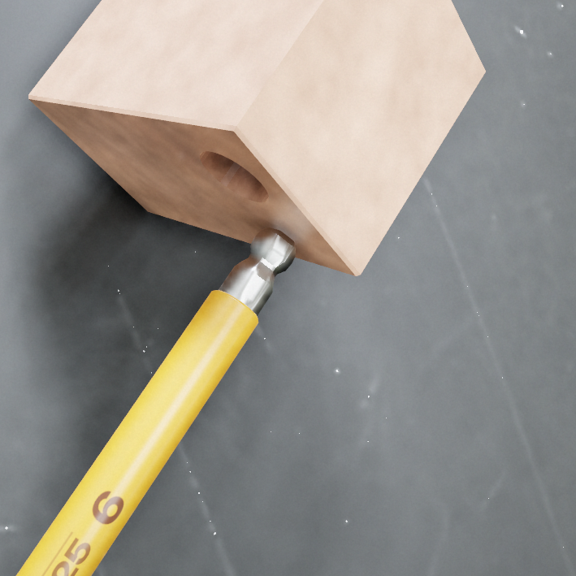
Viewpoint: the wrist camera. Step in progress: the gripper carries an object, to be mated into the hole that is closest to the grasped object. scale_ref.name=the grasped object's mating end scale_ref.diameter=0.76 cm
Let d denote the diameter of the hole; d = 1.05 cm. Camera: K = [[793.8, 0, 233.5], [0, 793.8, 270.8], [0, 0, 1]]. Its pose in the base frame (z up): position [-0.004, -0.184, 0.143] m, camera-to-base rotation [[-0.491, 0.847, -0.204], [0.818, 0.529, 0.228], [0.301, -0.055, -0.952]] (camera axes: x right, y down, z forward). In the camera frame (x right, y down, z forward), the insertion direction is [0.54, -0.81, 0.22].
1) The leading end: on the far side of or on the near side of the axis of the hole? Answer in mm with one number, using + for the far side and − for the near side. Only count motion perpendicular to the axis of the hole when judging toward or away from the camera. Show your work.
Leading end at [282, 237], hole at [234, 177]
Gap along the axis ≈ 0.7 mm
Pushed straight in, it lands at [284, 233]
Its miss has a component of 18.6 px to the far side
Scale that way ≈ 2.26 px/mm
Offset = 18.6 / 2.26 = 8.2 mm
So: 8.2
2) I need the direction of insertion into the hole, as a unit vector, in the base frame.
[-1.00, 0.06, 0.00]
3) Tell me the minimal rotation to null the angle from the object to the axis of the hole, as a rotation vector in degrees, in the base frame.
[0, 2, 2]
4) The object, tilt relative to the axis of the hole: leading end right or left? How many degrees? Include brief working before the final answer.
Leading end at [282, 237]
30 mm back along its center line: [157, 420]
If it were straight, that would be at [161, 422]
The difference has a component of 4.6 px left
At about 7.72 px/mm, that's 4.6 / 7.72 = 0.6 mm
Its tail end leans asin(0.6 / 30) = 1° that way, so its leading end points right
So: right, 1°
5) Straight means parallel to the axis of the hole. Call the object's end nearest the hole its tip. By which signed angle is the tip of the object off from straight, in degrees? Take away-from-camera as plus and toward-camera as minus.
+2°
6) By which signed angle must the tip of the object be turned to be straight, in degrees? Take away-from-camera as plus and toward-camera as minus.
-2°
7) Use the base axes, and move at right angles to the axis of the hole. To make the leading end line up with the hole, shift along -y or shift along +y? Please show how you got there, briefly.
Move right ≈ -9.7 mm, along [0.06, 0.98, 0.20]
Move to the far side ≈ -8.2 mm, along [0.01, 0.20, -0.98]
y: -9.7 × 0.98 + -8.2 × 0.2 = -11.1 mm
So: -y
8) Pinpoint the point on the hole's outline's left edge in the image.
[199, 154]
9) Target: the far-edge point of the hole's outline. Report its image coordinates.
[228, 188]
